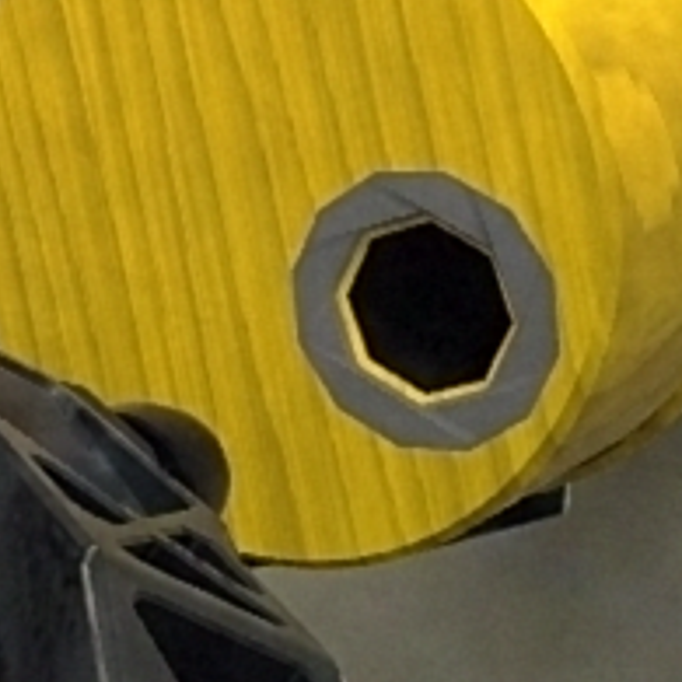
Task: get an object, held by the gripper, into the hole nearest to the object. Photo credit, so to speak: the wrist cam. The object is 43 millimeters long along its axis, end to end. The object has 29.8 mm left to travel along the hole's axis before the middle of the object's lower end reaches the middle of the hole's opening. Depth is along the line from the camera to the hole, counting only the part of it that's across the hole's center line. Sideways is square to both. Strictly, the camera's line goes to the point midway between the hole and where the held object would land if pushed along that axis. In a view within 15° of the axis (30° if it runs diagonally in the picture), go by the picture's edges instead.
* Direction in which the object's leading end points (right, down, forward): [0.60, -0.15, 0.78]
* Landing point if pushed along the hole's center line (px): (369, 374)
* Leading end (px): (171, 471)

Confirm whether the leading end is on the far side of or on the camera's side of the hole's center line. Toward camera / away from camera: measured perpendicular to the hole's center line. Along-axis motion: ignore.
Far side

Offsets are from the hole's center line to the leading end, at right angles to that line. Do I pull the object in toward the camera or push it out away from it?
Pull it in toward the camera, 6.7 mm.
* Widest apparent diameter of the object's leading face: 148 px
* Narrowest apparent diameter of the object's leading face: 125 px
